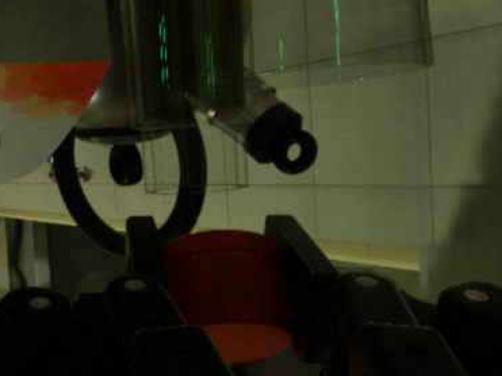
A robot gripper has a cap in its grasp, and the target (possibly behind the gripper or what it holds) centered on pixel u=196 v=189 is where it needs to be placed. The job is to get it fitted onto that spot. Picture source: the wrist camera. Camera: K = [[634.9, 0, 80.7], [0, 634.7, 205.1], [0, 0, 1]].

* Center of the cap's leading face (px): (214, 258)
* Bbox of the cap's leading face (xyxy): [151, 228, 280, 283]
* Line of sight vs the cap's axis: 65 degrees
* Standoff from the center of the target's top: 17.3 mm
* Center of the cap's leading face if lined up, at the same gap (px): (200, 255)
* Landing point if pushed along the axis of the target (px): (210, 189)
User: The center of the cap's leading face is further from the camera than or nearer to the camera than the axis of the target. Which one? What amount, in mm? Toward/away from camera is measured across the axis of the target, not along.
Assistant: Hard to tell from this view: probably between 17.0 mm nearer and 3.0 mm further. A closer look or another angle would help.
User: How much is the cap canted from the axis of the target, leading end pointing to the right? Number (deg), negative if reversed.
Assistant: -3
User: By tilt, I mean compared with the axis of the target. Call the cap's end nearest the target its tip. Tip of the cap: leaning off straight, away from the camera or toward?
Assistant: Away
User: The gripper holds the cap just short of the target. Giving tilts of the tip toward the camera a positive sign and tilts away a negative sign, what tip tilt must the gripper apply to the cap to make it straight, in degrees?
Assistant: +35°
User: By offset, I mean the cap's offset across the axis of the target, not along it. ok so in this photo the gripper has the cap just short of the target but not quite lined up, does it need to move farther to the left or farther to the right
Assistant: farther to the left
